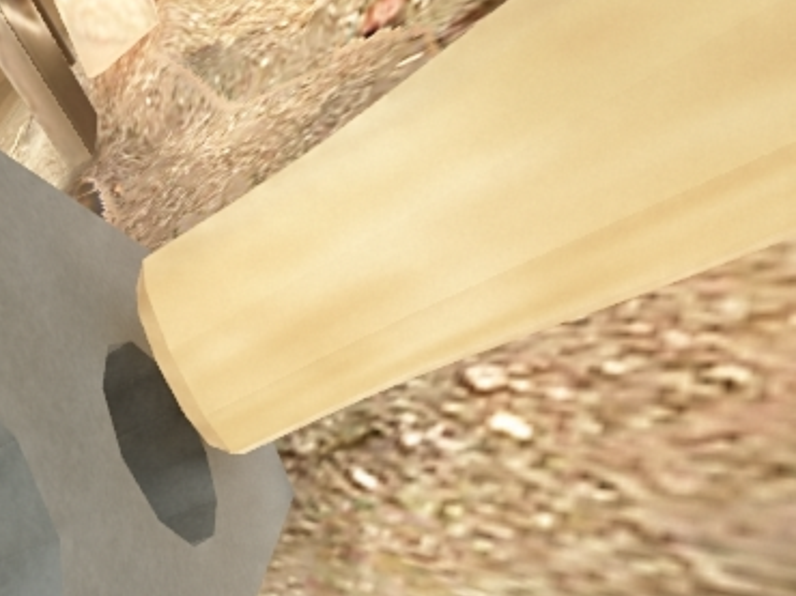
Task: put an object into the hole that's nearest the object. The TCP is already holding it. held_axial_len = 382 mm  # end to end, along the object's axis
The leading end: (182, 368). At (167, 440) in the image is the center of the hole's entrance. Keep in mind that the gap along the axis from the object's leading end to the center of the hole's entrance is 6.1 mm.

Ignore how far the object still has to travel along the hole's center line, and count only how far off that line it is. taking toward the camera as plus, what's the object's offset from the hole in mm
-3 mm

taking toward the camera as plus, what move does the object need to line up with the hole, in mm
+3 mm

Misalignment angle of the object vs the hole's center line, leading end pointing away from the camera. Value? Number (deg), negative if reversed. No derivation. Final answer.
-4

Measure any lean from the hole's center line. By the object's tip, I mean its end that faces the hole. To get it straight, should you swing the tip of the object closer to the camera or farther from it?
farther

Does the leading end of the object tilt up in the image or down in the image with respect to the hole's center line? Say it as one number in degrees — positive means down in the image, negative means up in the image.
1
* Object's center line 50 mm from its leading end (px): (586, 148)
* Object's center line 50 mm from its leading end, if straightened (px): (610, 146)
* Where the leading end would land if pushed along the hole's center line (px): (149, 385)
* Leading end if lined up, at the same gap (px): (202, 425)
